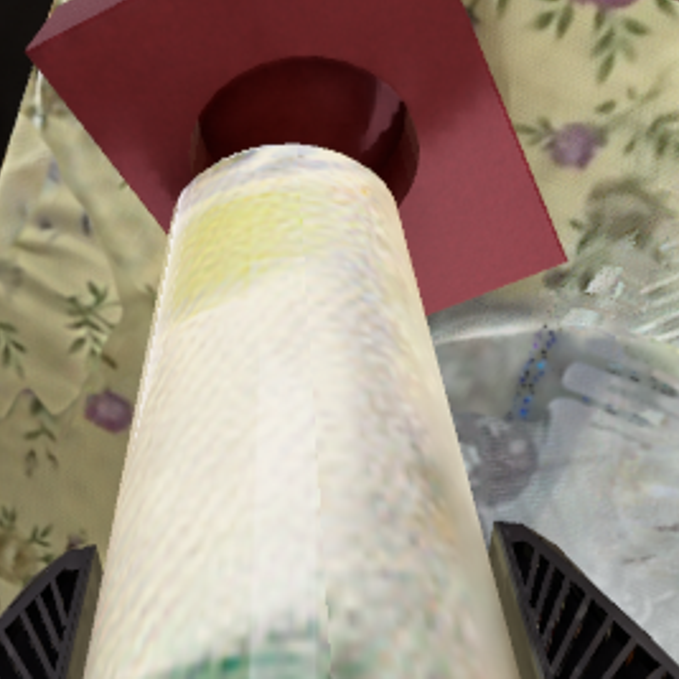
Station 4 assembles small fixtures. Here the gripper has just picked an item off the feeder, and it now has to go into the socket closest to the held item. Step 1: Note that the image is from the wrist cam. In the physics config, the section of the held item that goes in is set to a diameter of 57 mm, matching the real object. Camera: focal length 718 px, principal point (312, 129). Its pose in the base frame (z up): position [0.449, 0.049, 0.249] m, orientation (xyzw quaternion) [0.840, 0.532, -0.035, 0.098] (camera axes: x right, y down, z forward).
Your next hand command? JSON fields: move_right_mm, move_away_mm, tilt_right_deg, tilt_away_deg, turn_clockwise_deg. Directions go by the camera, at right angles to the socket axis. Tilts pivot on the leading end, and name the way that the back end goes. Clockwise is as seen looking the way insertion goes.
{"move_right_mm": 5.4, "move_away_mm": -11.6, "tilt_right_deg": -1, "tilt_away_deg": -10, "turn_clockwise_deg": 0}
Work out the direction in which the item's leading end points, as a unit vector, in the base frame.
[-0.58, 0.07, -0.81]
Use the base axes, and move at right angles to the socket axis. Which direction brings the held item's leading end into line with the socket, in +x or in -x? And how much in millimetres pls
7.2 mm -x
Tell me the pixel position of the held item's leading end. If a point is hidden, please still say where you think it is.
(285, 220)
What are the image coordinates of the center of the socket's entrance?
(305, 160)
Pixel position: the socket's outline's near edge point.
(302, 55)
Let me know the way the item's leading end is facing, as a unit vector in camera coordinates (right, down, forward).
[-0.05, -0.65, 0.76]
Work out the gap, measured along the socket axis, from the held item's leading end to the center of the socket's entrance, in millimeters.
9.2
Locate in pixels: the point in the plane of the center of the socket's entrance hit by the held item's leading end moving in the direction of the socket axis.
(285, 199)
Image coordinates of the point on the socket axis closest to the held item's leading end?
(306, 181)
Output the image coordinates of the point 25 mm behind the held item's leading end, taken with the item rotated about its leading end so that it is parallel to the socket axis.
(286, 291)
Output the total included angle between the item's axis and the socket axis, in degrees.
10
